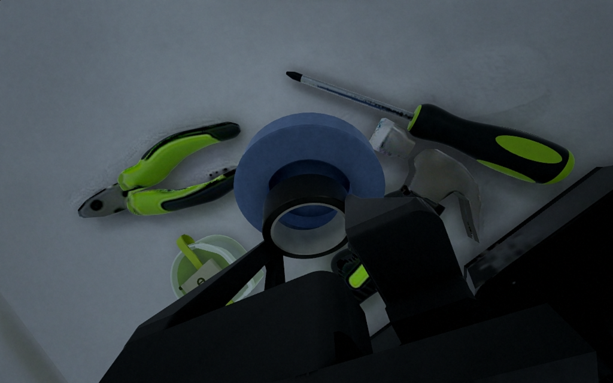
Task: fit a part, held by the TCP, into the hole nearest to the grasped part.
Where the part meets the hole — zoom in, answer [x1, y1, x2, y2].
[210, 110, 390, 290]
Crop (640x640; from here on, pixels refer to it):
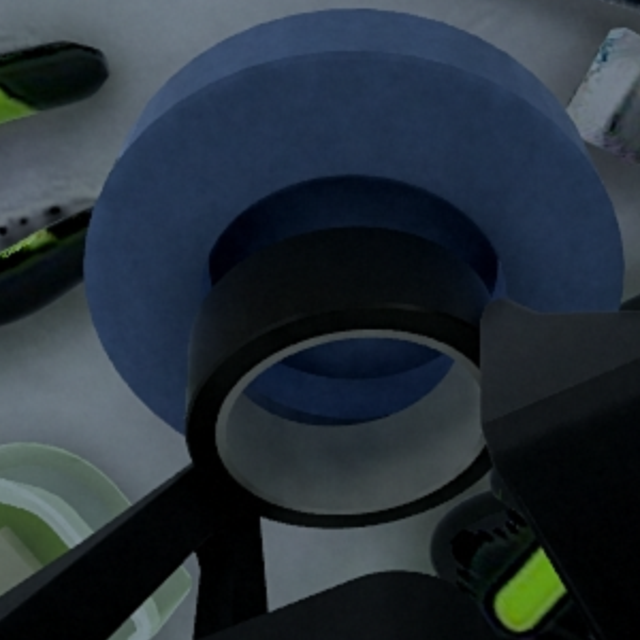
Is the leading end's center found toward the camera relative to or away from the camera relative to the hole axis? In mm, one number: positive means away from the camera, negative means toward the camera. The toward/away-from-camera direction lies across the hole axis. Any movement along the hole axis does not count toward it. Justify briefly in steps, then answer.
Leading end at (344, 348), hole at (352, 309)
Gap along the axis ≈ 6.1 mm
Pushed straight in, it lands at (344, 325)
Its miss has a component of 16.2 px away from the camera
Scale that way ≈ 4.6 px/mm
Offset = 16.2 / 4.6 = 3.5 mm
So: 3.5
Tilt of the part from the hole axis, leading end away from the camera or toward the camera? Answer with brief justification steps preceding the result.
If it were straight, the part would be seen about 40° from end-on
It's seen about 45° from end-on
Its tail end leans 45 - 40 = 5° away from the camera, so its leading end points toward the camera
So: Toward
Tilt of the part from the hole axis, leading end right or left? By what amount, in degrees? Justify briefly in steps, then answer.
Leading end at (344, 348)
10 mm back along its center line: (350, 392)
If it were straight, that would be at (343, 389)
The difference has a component of 7.5 px right
At about 6.37 px/mm, that's 7.5 / 6.37 = 1.2 mm
Its tail end leans asin(1.2 / 10) = 7° that way, so its leading end points left
So: Left, 7°
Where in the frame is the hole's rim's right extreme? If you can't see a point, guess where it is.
(505, 311)
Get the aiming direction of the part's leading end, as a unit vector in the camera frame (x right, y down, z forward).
[-0.10, -0.65, 0.76]
